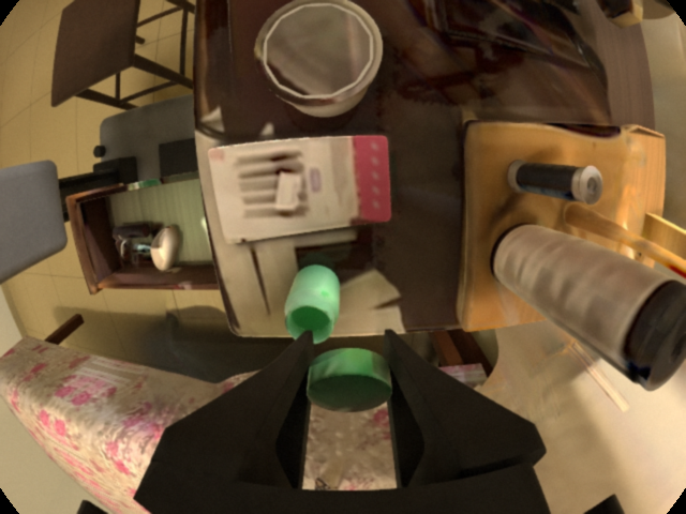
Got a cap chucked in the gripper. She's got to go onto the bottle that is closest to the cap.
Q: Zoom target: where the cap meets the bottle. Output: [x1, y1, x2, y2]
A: [200, 270, 440, 510]
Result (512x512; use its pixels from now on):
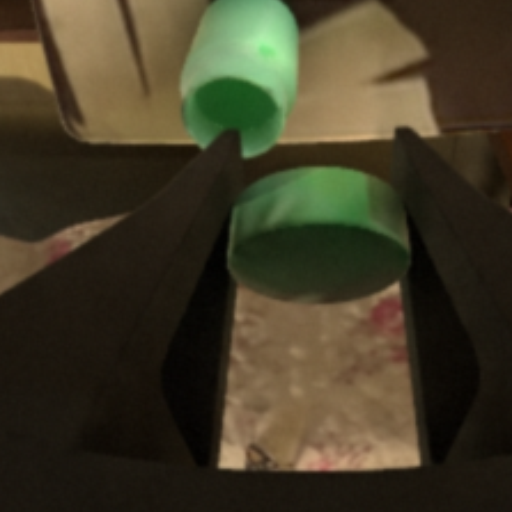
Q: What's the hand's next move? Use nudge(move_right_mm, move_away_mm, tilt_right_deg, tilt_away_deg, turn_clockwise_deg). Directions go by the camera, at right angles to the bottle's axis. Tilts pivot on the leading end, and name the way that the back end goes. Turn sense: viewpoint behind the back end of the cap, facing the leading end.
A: nudge(-18.5, 9.4, -2, -14, 0)
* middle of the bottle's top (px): [232, 118]
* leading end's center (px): [318, 215]
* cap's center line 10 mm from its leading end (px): [319, 265]
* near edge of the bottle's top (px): [234, 73]
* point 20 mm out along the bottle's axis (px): [222, 171]
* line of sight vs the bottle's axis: 35 deg
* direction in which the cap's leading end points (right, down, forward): [0.00, -0.57, 0.82]
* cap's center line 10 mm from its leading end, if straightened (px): [319, 256]
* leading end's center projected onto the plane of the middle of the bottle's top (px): [315, 92]
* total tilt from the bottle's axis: 15 deg
